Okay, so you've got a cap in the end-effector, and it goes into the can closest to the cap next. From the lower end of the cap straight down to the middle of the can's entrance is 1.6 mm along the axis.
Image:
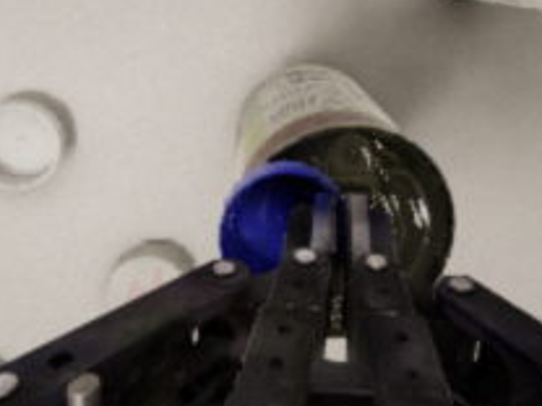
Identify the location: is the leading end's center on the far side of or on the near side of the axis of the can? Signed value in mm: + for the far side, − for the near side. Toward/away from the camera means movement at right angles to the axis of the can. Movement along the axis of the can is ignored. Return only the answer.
-13.6
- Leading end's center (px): (282, 217)
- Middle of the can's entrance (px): (346, 234)
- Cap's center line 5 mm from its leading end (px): (284, 224)
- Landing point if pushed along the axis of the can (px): (282, 215)
